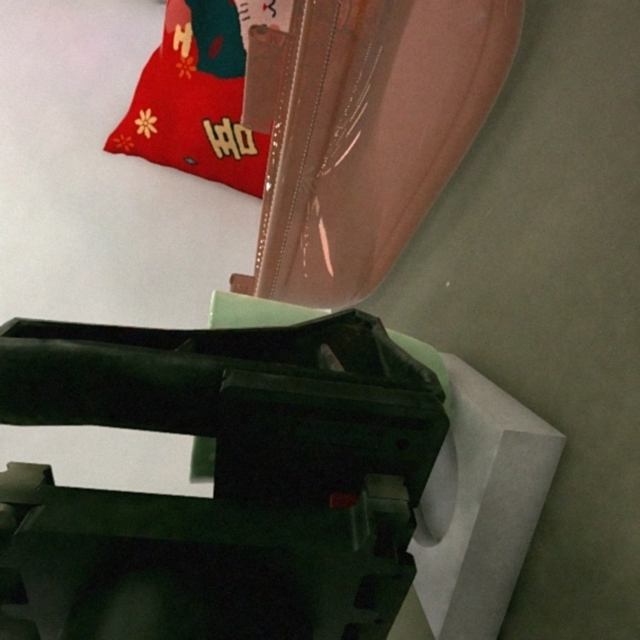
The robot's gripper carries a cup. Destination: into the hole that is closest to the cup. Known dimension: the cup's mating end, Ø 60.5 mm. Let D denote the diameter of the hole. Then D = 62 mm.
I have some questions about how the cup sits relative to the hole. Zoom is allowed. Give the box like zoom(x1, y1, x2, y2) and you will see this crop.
zoom(230, 170, 620, 560)
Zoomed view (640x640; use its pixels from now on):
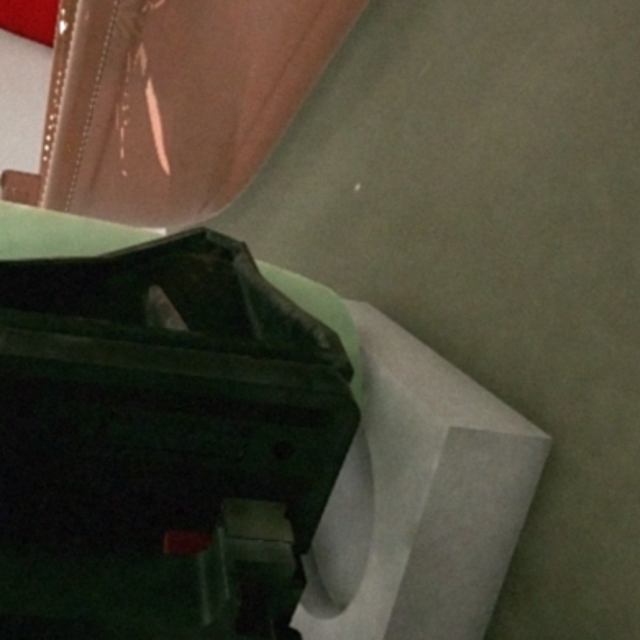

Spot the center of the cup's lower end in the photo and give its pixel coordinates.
(312, 379)

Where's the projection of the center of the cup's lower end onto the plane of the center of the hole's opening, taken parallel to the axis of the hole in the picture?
(322, 381)

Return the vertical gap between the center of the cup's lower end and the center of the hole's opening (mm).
3.0

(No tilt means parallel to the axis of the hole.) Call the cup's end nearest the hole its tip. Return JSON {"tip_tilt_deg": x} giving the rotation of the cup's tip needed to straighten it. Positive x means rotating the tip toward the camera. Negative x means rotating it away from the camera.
{"tip_tilt_deg": 4.1}

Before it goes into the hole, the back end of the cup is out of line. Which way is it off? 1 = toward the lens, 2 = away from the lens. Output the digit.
1

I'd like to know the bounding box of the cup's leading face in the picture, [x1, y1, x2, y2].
[271, 285, 365, 480]

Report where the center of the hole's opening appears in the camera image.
(317, 494)

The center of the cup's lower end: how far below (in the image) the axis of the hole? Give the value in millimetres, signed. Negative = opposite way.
-31.4

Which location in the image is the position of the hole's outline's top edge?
(324, 382)

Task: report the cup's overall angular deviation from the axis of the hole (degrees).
4.9
